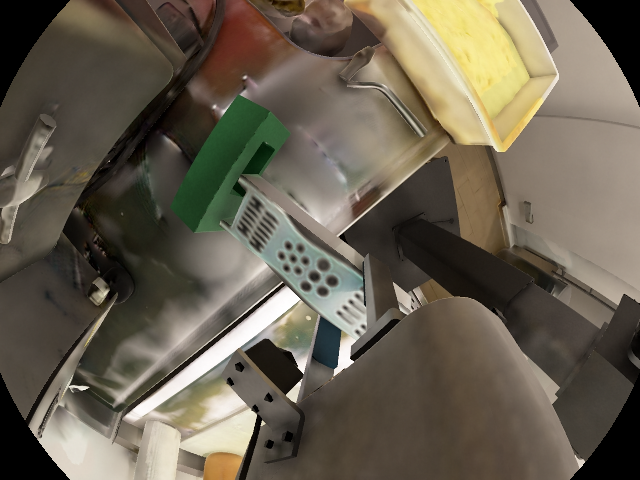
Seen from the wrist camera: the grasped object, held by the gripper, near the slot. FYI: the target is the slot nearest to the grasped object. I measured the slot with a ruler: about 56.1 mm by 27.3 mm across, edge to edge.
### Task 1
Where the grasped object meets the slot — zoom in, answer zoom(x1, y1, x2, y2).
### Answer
zoom(140, 100, 380, 340)
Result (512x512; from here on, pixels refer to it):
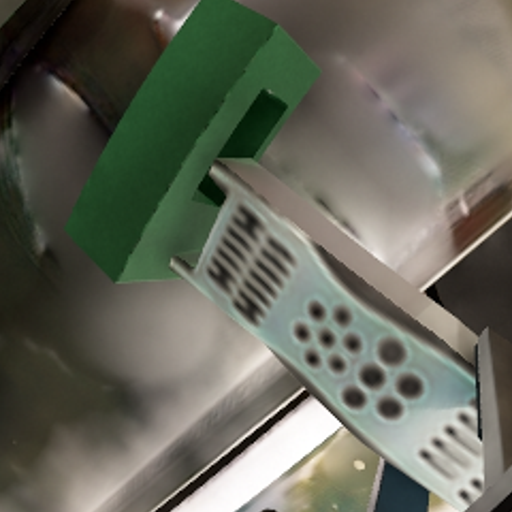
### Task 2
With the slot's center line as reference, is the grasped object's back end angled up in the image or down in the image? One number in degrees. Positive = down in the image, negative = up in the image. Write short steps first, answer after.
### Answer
Leading end at (206, 212)
50 mm back along its center line: (291, 285)
If it were straight, that would be at (293, 283)
The difference has a component of 2.6 px down in the image
At about 2.53 px/mm, that's 2.6 / 2.53 = 1.0 mm
Its back end leans asin(1.0 / 50) = 1° that way, so its leading end points up in the image
Final answer: 1
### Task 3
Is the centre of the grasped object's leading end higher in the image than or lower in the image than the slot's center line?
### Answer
lower
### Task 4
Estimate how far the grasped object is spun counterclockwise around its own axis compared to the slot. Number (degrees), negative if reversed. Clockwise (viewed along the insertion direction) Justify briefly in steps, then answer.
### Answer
Across its leading end, its midline runs from (184, 263) to (233, 157)
Matched to the slot, that would run from (174, 264) to (242, 158)
So it's rolled about 15° counterclockwise
Final answer: 15
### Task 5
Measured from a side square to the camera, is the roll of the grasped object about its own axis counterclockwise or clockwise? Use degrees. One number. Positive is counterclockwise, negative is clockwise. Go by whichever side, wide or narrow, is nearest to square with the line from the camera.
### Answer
30
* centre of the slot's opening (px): (240, 150)
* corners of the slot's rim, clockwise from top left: (264, 85), (289, 104), (220, 207), (188, 201)
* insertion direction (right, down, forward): [-0.79, -0.61, 0.12]
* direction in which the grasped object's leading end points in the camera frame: [-0.77, -0.62, 0.13]
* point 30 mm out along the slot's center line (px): (291, 188)
